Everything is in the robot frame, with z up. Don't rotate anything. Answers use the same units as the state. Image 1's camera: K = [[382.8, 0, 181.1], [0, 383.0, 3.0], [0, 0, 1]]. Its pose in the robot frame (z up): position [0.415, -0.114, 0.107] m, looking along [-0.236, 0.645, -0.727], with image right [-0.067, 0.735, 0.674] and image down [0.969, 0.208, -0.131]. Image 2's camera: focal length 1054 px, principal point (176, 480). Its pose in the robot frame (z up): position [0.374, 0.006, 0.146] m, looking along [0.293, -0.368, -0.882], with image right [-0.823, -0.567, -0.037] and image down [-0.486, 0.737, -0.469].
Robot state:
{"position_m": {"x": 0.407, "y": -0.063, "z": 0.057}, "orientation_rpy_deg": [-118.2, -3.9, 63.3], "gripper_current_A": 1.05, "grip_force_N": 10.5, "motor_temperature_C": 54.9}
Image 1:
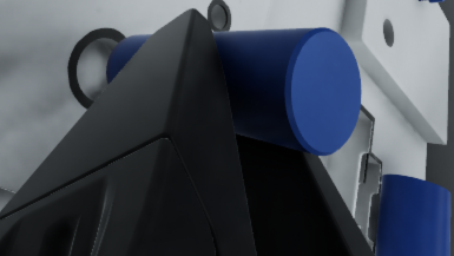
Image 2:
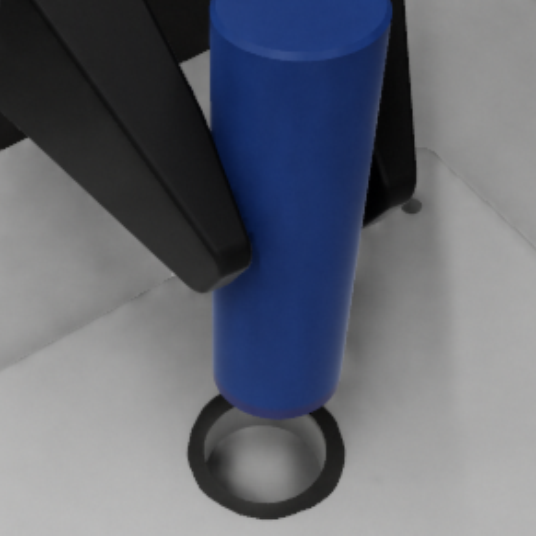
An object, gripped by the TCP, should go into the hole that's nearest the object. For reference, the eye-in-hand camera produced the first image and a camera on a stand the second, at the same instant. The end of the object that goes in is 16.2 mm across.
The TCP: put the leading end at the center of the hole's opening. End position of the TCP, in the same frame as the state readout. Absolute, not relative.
{"x": 0.407, "y": -0.061, "z": 0.040}
